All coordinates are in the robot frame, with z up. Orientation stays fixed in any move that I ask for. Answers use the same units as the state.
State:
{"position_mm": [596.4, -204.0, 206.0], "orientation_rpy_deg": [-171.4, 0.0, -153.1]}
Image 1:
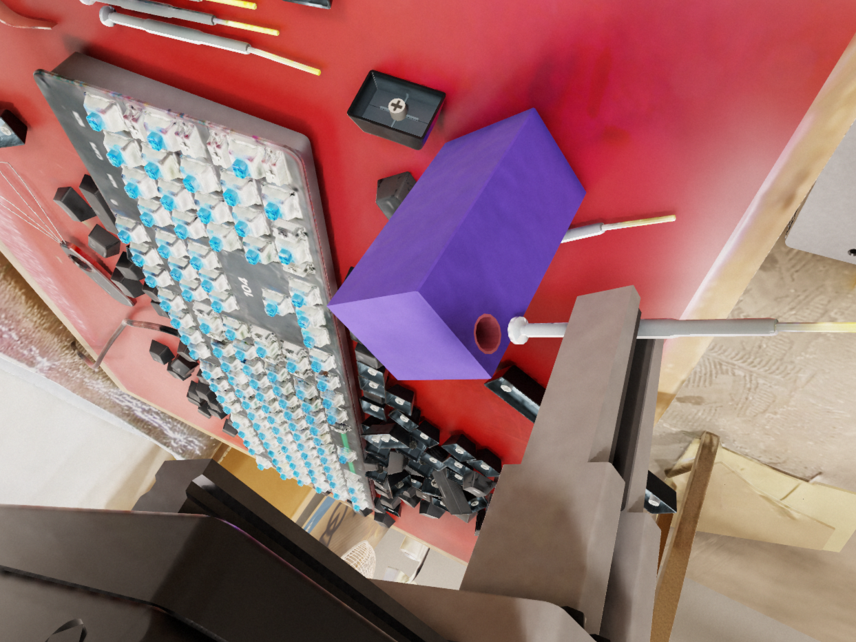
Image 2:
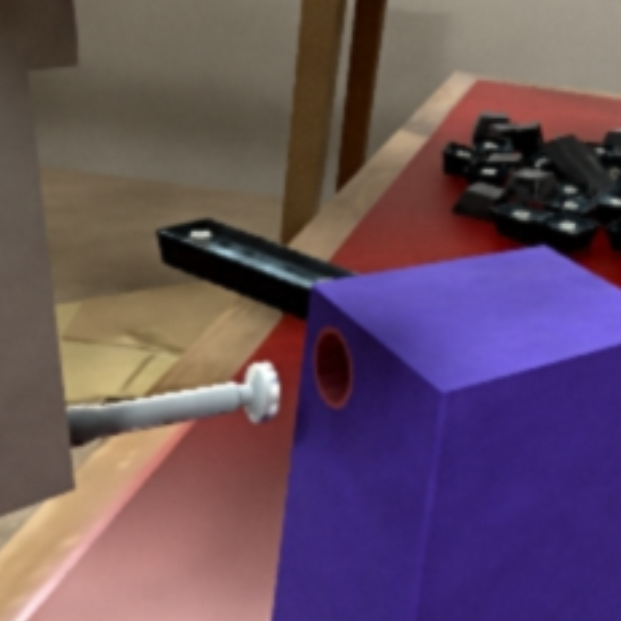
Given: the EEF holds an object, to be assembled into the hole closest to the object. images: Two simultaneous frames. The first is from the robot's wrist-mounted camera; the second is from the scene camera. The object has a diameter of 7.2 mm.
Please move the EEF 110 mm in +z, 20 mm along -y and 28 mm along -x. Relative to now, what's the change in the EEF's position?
[-28.0, -20.0, 110.0]
